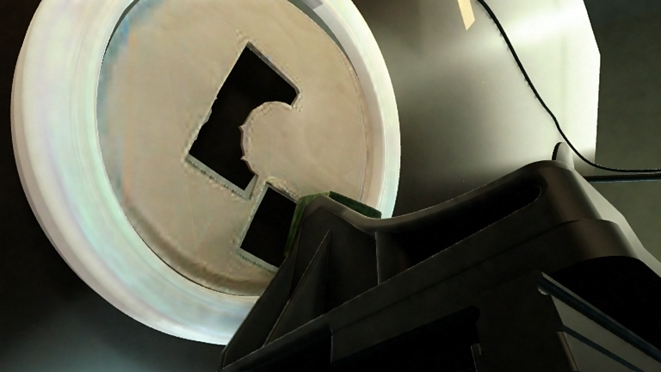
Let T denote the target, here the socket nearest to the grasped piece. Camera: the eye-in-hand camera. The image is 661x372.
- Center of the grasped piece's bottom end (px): (316, 234)
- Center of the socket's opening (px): (282, 232)
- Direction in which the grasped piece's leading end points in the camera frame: [-0.53, 0.12, 0.84]
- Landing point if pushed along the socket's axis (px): (310, 234)
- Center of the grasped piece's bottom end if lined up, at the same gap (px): (287, 233)
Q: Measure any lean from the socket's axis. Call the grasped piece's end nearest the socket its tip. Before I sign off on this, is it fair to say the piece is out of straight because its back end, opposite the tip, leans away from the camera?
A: No
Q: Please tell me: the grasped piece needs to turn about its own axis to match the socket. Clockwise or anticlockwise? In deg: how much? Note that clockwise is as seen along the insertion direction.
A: Clockwise, 7 degrees
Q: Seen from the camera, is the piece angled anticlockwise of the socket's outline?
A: Yes
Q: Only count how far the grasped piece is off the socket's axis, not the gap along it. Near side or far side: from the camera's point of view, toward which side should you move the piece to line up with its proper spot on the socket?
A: Near side
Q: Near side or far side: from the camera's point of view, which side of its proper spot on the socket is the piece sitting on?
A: Far side
